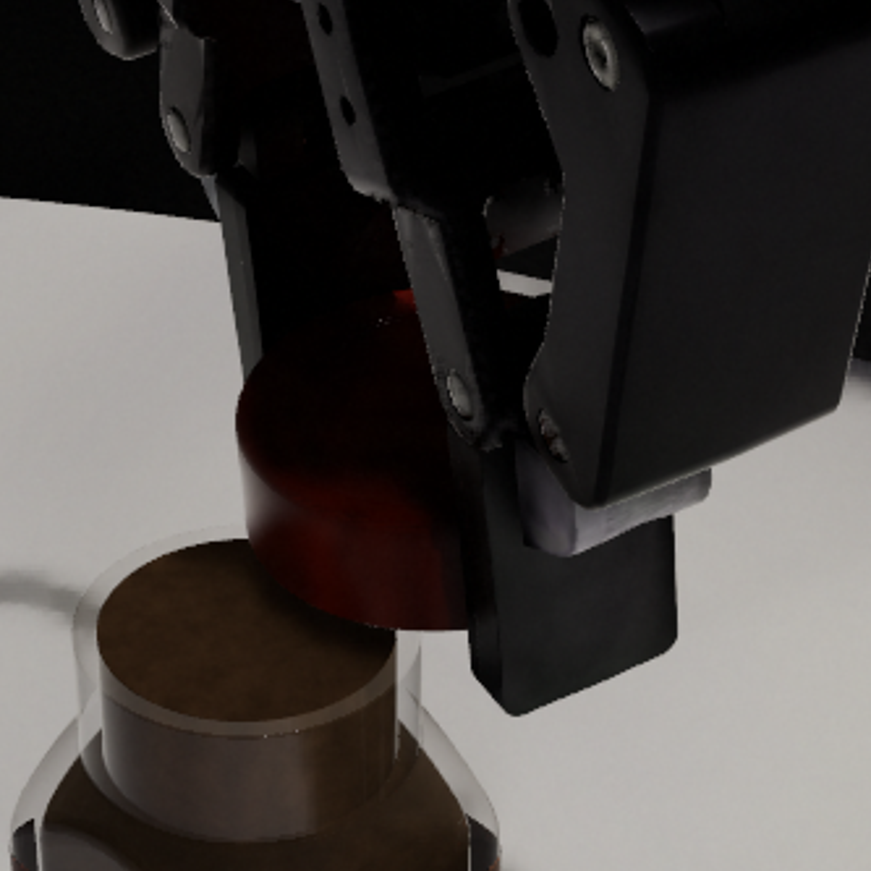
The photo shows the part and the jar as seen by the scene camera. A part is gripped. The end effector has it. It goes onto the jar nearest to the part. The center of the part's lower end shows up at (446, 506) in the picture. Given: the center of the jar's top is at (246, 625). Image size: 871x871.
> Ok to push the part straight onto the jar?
Not yet. Tilt the part's top 4.1° right, pivoting on its leading end. Shift the part 0.0219 m left and 0.0112 m towards the camera. Then slide it straight on.
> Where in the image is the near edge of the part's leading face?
(453, 634)
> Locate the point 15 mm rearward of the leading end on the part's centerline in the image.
(437, 394)
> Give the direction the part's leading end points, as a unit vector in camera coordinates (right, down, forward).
[0.10, 0.80, 0.60]
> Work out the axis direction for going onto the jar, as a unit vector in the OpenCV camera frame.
[0.02, 0.82, 0.58]
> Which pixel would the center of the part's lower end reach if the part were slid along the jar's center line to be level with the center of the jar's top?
(445, 562)
